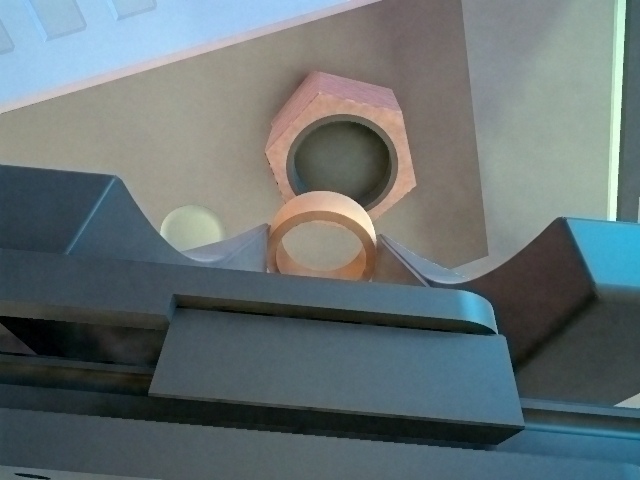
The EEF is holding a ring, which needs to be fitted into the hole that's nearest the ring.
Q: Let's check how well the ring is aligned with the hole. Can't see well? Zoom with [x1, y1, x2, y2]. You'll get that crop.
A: [210, 60, 500, 350]
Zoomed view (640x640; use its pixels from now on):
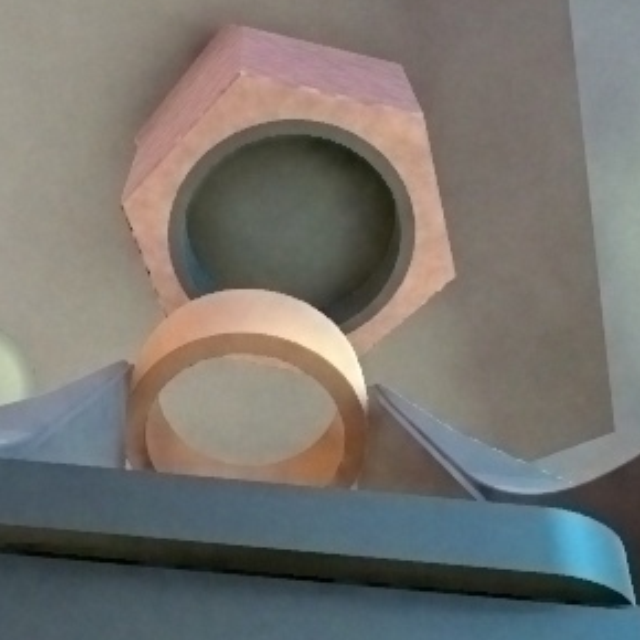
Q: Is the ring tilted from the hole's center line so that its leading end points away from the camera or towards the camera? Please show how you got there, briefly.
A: If it were straight, the ring would be seen about 34° from end-on
It's seen about 32° from end-on
Its tail end leans 34 - 32 = 2° towards the camera, so its leading end points away from the camera
Final answer: away
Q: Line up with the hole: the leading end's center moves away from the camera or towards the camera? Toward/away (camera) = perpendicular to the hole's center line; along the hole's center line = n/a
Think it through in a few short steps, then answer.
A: Leading end at [248, 391], hole at [291, 241]
Gap along the axis ≈ 27.0 mm
Pushed straight in, it lands at [250, 316]
Its miss has a component of 74.2 px away from the camera
Scale that way ≈ 4.53 px/mm
Offset = 74.2 / 4.53 = 16.4 mm
Final answer: towards
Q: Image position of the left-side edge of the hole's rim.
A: [182, 243]
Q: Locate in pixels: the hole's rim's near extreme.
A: [291, 134]
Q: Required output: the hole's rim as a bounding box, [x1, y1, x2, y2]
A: [182, 134, 401, 335]
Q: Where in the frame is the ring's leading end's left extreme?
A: [135, 390]
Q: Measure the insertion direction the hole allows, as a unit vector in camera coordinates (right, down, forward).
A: [0.02, -0.57, 0.82]
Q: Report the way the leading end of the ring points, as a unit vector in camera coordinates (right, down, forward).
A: [0.04, -0.53, 0.85]
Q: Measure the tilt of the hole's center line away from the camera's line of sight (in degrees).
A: 25°
